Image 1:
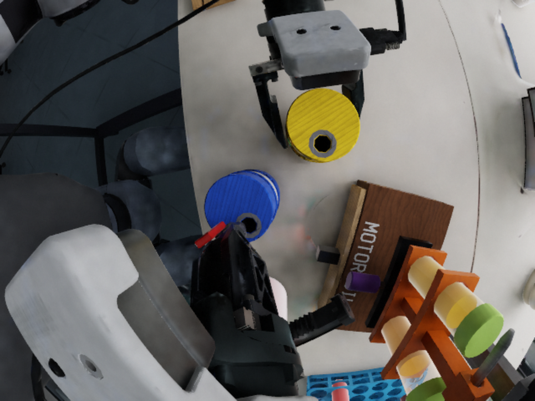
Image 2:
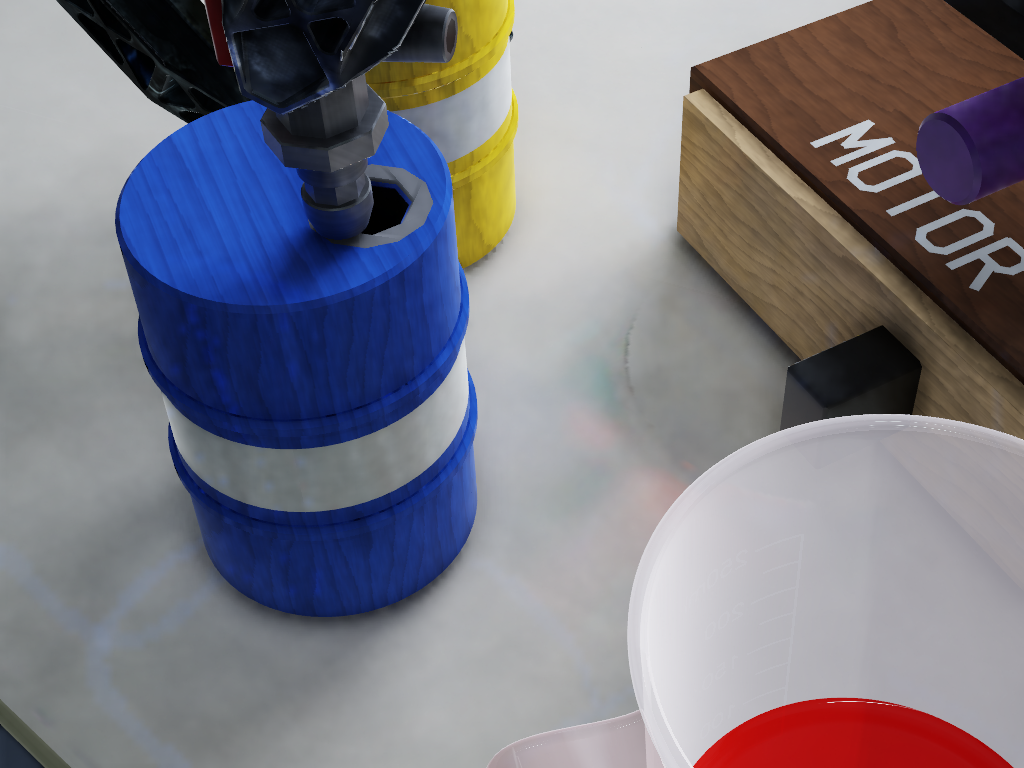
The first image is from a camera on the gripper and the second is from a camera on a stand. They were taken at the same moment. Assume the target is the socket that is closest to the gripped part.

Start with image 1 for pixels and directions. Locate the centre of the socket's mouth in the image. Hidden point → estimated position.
(248,225)
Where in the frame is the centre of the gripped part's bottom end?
(240,227)
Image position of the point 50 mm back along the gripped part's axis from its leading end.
(221,248)
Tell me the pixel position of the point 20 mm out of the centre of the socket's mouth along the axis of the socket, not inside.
(243,232)
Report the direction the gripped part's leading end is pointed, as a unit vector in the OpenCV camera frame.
[0.13, -0.17, 0.98]
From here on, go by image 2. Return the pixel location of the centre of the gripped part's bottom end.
(341,222)
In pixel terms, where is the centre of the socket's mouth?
(368,204)
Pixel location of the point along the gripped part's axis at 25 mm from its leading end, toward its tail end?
(322,105)
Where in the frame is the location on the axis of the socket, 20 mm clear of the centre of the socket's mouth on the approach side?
(356,112)
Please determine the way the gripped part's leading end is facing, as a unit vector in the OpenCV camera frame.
[0.05, 0.69, 0.73]
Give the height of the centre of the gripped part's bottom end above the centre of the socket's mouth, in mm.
1.0 mm
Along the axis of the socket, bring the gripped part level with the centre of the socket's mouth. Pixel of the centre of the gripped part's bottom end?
(342,226)
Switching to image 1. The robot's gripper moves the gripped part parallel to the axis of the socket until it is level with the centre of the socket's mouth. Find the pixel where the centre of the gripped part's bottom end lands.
(240,227)
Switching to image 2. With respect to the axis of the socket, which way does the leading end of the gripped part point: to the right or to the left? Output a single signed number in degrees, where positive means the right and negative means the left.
1
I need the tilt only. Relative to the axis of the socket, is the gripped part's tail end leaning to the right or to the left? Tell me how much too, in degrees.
left, 1 degree
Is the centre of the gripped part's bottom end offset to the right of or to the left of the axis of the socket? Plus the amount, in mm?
left, 5.1 mm
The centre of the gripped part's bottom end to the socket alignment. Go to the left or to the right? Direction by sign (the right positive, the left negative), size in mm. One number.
5.1
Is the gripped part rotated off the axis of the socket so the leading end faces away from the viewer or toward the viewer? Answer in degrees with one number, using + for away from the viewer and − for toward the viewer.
0
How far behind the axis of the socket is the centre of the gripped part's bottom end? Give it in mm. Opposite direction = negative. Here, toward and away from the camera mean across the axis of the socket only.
-4.9
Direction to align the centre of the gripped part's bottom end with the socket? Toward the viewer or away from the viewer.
away
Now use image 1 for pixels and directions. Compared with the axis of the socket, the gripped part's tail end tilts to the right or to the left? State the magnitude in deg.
left, 1 degree
